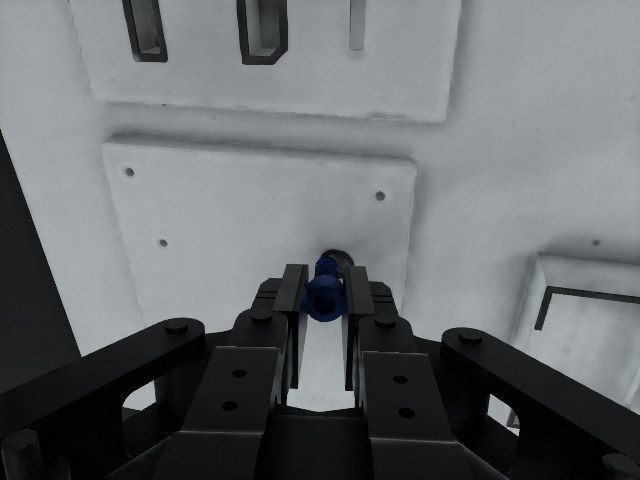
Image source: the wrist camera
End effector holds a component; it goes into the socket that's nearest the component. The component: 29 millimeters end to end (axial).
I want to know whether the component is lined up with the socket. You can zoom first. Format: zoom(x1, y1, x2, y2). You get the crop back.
zoom(260, 220, 380, 340)
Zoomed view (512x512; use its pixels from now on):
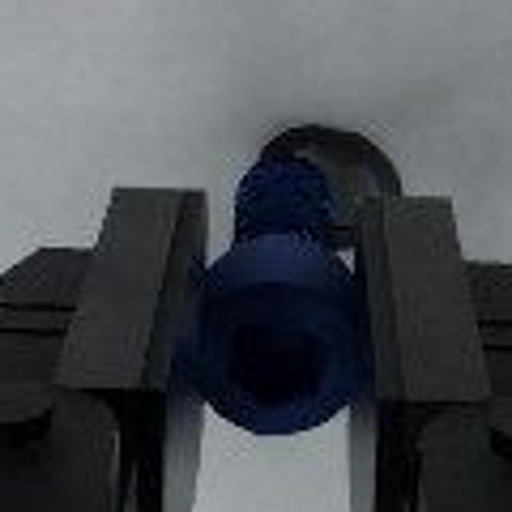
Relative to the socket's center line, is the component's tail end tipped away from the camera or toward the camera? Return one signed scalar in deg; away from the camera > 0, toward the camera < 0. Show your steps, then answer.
Leading end at [284, 196]
20 mm back along its center line: [278, 307]
If it were straight, that would be at [229, 342]
The difference has a component of 45.0 px toward the camera
At about 10.12 px/mm, that's 45.0 / 10.12 = 4.4 mm
Its tail end leans asin(4.4 / 20) = 13° that way, so its leading end points away from the camera
Answer: -13
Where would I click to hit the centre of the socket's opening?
[328, 189]
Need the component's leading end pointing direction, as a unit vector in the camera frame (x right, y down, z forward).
[0.03, -0.37, 0.93]
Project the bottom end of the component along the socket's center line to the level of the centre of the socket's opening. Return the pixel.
[289, 183]
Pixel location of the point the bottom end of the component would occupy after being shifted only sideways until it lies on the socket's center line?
[324, 202]
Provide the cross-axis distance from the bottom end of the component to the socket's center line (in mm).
3.4
